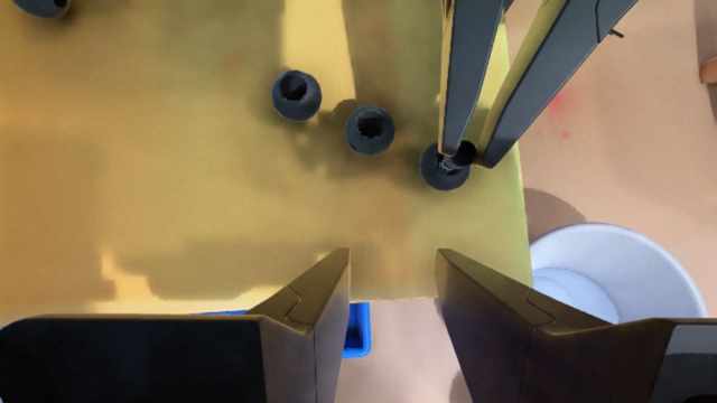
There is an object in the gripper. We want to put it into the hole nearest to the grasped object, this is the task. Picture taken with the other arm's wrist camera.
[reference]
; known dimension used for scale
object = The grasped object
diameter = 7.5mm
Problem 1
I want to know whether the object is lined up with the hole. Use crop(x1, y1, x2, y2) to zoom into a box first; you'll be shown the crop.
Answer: crop(390, 90, 510, 210)
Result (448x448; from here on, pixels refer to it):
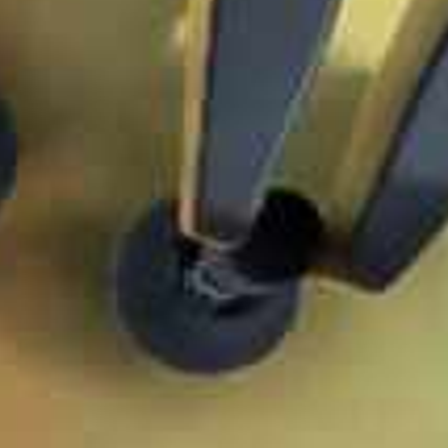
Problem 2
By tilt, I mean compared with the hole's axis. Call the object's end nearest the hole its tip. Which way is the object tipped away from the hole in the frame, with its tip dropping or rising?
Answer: rising
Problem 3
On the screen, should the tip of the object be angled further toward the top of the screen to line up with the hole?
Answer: No
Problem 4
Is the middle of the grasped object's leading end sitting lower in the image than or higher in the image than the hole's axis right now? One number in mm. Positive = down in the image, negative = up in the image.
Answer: -0.3
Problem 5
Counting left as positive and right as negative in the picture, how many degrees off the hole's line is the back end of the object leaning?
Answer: 7°
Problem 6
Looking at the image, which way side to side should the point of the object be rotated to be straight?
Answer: Left
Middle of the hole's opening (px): [226, 266]
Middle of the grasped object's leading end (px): [247, 249]
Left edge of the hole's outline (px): [175, 265]
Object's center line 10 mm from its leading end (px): [268, 240]
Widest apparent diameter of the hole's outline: 102 px
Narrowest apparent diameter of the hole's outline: 98 px
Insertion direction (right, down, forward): [-0.02, 0.10, 1.00]
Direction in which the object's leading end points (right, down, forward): [0.11, -0.05, 0.99]
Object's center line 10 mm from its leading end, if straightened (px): [285, 221]
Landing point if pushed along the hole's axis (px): [230, 262]
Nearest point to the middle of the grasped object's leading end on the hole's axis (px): [243, 253]
